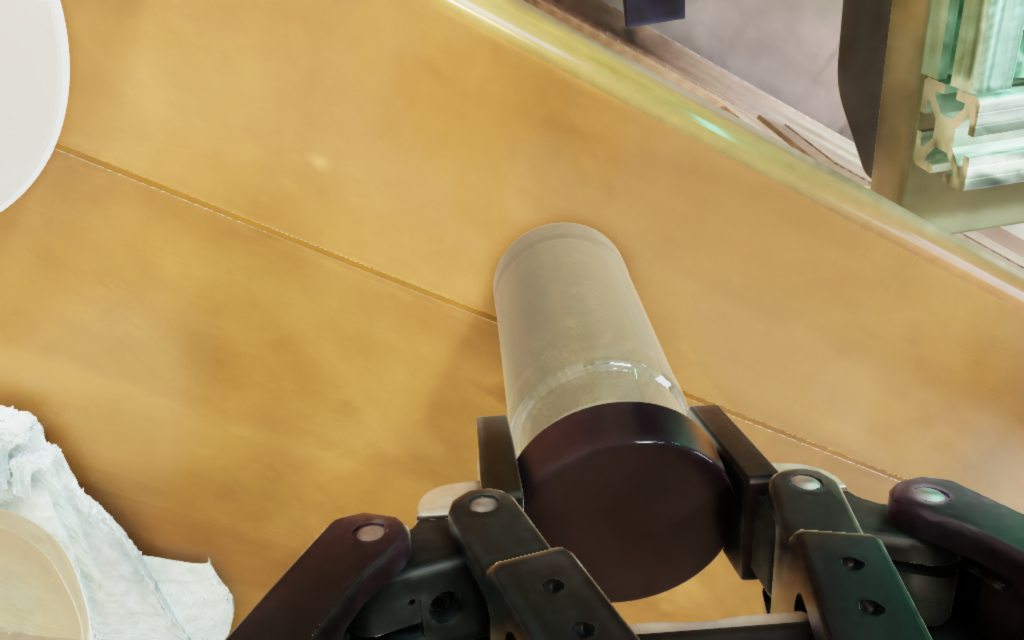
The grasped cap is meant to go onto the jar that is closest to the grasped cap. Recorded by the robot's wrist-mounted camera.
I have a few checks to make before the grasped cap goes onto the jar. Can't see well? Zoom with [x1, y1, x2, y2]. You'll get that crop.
[460, 250, 850, 640]
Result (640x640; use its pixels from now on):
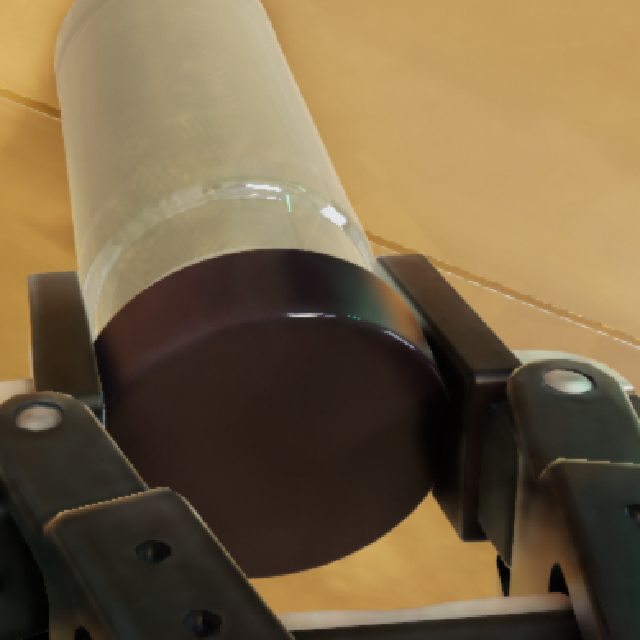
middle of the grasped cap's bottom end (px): (251, 386)
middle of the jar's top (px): (246, 361)
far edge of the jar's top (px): (272, 458)
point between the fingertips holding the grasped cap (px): (223, 323)
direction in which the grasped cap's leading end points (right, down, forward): [-0.08, -0.52, 0.85]
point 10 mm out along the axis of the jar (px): (261, 416)
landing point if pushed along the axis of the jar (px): (241, 347)
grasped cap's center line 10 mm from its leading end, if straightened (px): (268, 446)
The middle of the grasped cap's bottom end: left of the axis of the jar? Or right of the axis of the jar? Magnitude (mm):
left, 0.2 mm
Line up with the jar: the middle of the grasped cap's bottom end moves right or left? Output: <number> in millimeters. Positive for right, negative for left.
0.2
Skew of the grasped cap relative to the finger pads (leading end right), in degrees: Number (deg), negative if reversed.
0
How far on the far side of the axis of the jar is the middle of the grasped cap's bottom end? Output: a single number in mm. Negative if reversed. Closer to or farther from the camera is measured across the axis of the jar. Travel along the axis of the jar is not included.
-2.7
